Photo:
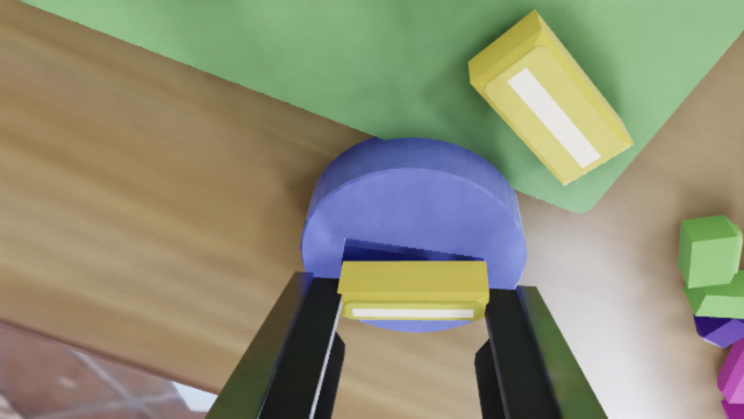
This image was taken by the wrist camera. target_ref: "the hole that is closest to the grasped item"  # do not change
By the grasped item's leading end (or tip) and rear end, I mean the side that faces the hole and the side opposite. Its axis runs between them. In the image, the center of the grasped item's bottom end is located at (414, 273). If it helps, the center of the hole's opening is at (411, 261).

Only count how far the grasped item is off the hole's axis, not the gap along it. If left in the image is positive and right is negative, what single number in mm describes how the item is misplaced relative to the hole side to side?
-0.8 mm
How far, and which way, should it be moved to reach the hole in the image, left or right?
0.8 mm left
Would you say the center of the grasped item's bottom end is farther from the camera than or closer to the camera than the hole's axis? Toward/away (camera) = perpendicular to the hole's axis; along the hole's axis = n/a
closer
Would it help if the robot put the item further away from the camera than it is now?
Yes
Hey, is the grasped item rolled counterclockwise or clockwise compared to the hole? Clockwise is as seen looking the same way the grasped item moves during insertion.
counterclockwise
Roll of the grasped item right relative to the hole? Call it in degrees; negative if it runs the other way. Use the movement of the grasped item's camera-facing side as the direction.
-12
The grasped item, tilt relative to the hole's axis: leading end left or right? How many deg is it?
0°
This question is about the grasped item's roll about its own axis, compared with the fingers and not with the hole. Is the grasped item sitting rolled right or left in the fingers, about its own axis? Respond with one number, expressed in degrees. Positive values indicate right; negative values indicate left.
-5
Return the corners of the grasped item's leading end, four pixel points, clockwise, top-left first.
(343, 261), (486, 261), (484, 286), (346, 285)
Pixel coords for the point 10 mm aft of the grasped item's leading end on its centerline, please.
(412, 306)
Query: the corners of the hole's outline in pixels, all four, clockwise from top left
(344, 238), (484, 258), (475, 284), (340, 265)
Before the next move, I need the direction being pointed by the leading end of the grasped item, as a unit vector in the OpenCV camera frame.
[0.09, -0.62, 0.78]
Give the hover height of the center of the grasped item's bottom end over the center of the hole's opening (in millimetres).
6.1 mm
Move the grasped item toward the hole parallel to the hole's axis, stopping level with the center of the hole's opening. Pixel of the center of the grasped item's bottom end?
(414, 255)
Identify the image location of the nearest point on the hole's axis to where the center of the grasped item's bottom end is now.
(410, 280)
